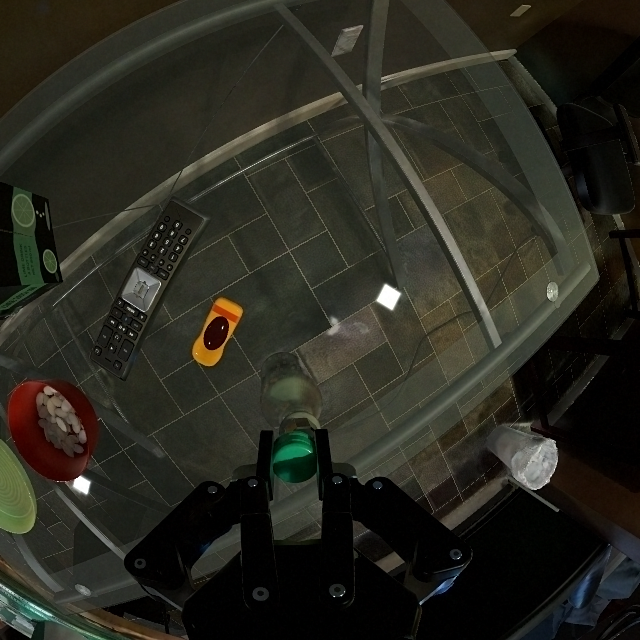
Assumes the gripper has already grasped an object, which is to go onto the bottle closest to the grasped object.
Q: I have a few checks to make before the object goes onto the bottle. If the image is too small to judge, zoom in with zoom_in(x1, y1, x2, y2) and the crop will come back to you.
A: zoom_in(250, 410, 350, 510)
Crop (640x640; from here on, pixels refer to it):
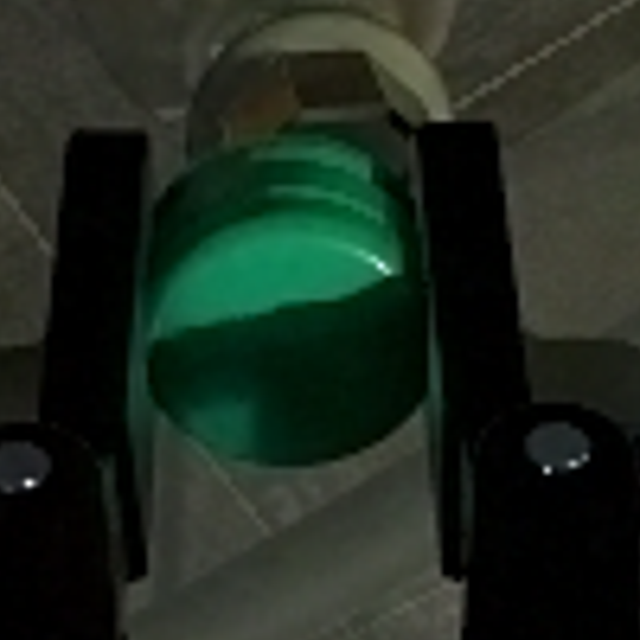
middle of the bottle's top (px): (344, 201)
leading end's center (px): (286, 254)
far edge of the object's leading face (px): (322, 368)
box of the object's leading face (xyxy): [141, 129, 430, 372]
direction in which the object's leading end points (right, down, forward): [-0.09, -0.12, 0.99]
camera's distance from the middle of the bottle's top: 19.3 cm
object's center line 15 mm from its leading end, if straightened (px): (308, 336)
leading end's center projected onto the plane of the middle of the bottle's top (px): (281, 237)

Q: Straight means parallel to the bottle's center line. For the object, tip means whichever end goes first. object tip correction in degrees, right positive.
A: -6.1

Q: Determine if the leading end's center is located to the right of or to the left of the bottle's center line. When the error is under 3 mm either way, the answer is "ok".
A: left

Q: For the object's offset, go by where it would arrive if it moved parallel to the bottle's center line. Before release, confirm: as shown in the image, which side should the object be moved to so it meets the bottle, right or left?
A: Right

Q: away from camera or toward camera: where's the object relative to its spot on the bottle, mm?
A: away from camera, 2 mm
